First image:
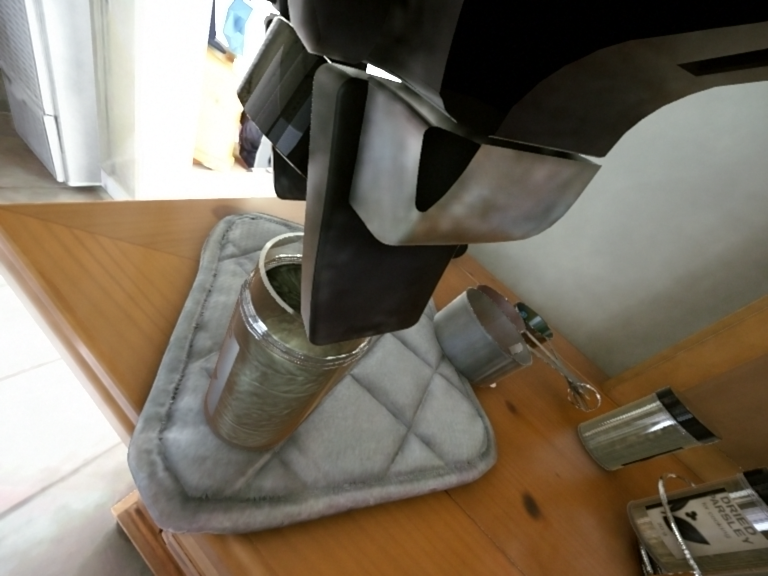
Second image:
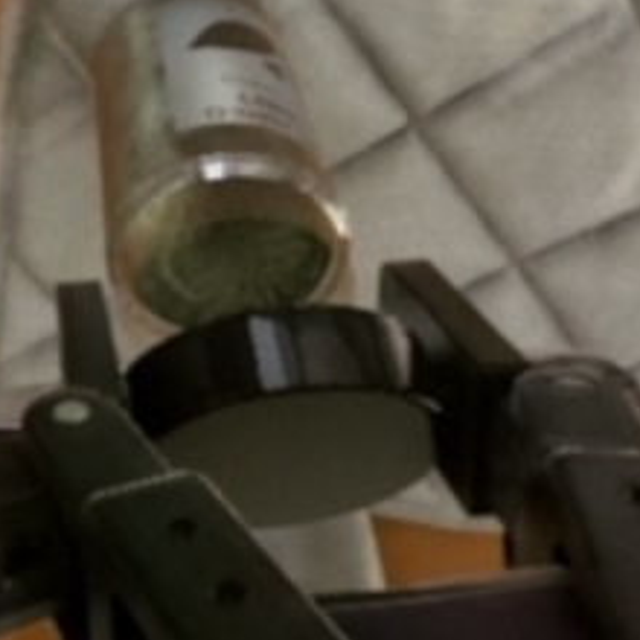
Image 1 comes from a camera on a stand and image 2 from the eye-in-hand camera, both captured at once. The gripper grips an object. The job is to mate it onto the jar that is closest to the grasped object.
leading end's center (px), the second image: (265, 388)
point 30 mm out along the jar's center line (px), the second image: (265, 441)
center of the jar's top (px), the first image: (331, 277)
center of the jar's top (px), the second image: (236, 305)

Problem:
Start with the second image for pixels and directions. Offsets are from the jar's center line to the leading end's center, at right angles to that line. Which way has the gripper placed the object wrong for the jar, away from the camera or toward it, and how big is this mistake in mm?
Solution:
Toward the camera, 10.1 mm.

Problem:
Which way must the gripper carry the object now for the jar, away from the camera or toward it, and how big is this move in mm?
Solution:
Away from the camera, 10.1 mm.
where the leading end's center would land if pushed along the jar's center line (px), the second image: (237, 259)

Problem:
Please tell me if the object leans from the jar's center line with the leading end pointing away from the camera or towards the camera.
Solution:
towards

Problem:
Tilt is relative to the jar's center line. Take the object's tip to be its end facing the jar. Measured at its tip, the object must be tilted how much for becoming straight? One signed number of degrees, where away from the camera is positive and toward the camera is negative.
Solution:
+15.1°
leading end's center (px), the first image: (344, 179)
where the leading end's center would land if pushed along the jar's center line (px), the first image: (298, 273)
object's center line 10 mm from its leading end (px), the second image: (280, 453)
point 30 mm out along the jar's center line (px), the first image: (383, 190)
